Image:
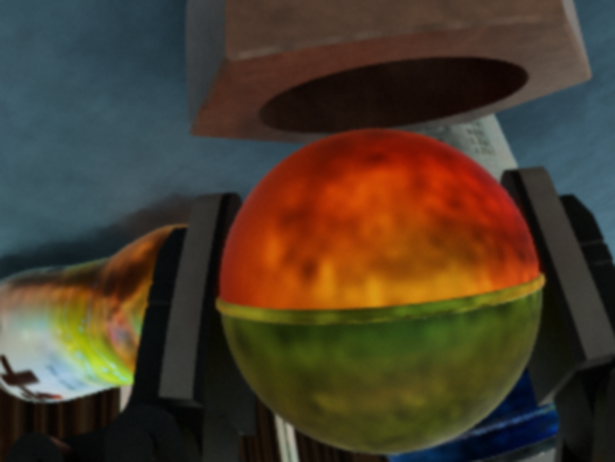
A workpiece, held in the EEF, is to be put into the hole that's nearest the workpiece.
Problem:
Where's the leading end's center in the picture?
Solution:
(368,134)
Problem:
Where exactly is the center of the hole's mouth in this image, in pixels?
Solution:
(394,103)
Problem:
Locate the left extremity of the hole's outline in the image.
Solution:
(263,124)
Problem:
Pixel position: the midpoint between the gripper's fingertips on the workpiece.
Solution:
(374,231)
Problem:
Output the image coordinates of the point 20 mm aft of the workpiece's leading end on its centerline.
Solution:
(377,261)
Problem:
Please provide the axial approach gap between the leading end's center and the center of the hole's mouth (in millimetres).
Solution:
5.2
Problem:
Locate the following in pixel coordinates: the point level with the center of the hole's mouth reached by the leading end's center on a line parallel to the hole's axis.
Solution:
(364,102)
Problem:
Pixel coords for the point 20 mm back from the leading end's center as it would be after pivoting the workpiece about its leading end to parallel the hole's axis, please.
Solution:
(388,259)
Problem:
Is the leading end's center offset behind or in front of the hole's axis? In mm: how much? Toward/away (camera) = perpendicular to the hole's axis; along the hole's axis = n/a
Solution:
4.0 mm in front
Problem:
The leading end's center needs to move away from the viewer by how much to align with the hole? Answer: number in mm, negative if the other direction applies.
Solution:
+4.0
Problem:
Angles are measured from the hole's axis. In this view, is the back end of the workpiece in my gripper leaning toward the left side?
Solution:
Yes
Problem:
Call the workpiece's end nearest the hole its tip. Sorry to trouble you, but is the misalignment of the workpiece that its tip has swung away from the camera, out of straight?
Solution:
Yes
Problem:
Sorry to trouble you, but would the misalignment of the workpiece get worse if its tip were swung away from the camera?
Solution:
Yes
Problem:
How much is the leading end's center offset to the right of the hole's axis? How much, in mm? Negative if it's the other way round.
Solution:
-4.8
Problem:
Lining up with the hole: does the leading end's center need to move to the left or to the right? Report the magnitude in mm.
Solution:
4.8 mm right
